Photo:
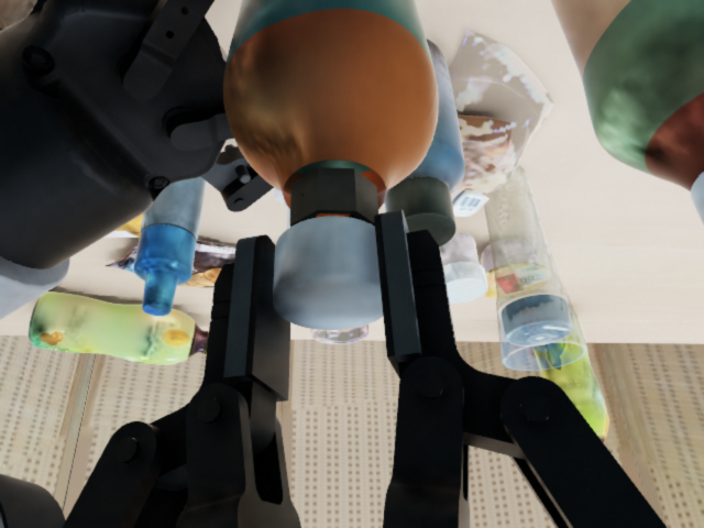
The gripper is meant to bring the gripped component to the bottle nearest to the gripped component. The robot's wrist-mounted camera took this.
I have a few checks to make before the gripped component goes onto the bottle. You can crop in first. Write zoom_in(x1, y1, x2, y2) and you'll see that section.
zoom_in(230, 150, 430, 350)
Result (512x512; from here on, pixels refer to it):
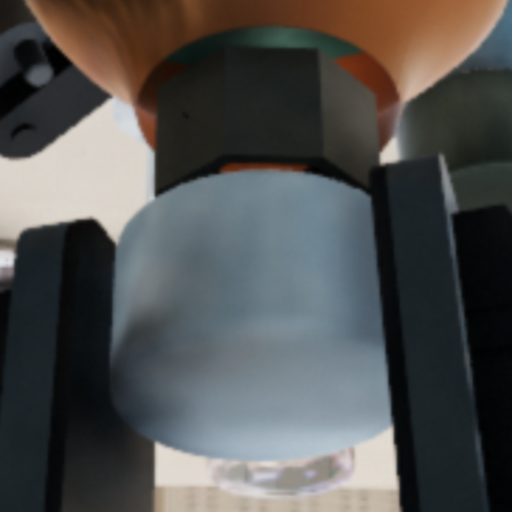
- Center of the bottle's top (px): (266, 223)
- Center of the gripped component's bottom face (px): (262, 251)
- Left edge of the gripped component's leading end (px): (116, 255)
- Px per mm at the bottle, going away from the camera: 5.5
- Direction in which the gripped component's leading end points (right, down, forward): [-0.04, -0.85, 0.52]
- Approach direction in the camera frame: [-0.04, -0.86, 0.51]
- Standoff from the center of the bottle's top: 1.9 mm
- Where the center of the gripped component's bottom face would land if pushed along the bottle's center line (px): (261, 235)
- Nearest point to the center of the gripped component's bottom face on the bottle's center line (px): (266, 238)
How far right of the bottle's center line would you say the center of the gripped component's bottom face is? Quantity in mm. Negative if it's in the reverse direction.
-0.5
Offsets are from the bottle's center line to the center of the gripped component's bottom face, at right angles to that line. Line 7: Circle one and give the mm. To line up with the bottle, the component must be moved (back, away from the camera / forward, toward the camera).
Forward, toward the camera, 2.3 mm
